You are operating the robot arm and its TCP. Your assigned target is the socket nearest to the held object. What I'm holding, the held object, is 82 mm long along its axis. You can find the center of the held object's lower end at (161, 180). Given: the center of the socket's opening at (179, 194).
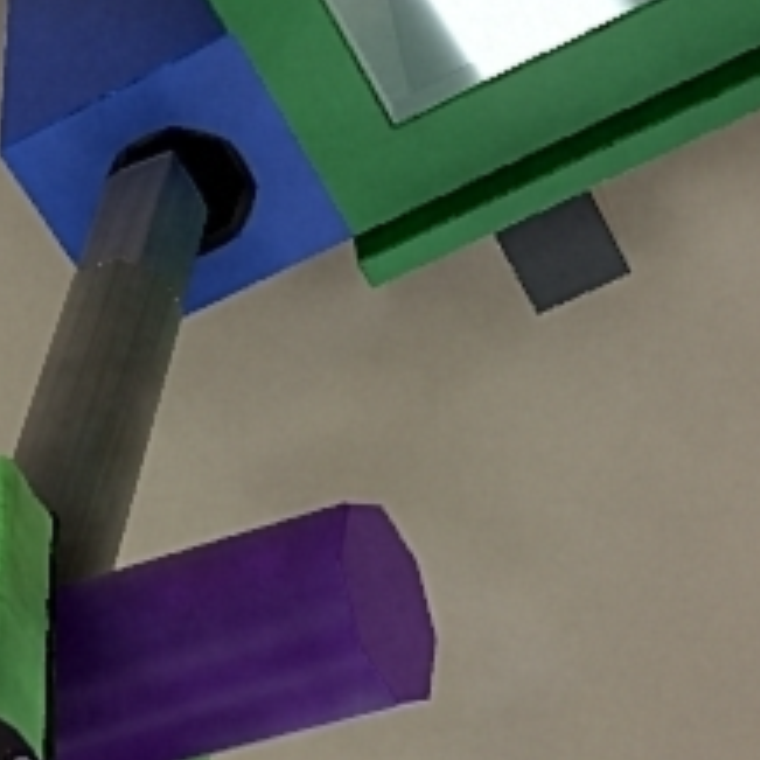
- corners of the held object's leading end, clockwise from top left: (115, 165), (174, 143), (207, 196), (149, 217)
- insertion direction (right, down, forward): [0.00, -0.60, 0.80]
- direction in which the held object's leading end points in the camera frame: [0.19, -0.65, 0.74]
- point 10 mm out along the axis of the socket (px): (182, 245)
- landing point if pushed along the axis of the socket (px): (160, 161)
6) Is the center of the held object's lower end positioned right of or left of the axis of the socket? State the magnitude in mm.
1.8 mm left
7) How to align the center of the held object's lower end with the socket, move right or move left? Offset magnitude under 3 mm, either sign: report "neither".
neither
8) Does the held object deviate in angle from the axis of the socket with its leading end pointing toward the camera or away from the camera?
toward
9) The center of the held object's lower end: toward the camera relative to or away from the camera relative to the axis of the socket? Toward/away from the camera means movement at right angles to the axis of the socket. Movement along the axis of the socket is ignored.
toward
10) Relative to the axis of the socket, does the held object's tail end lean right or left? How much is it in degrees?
11.2 deg left
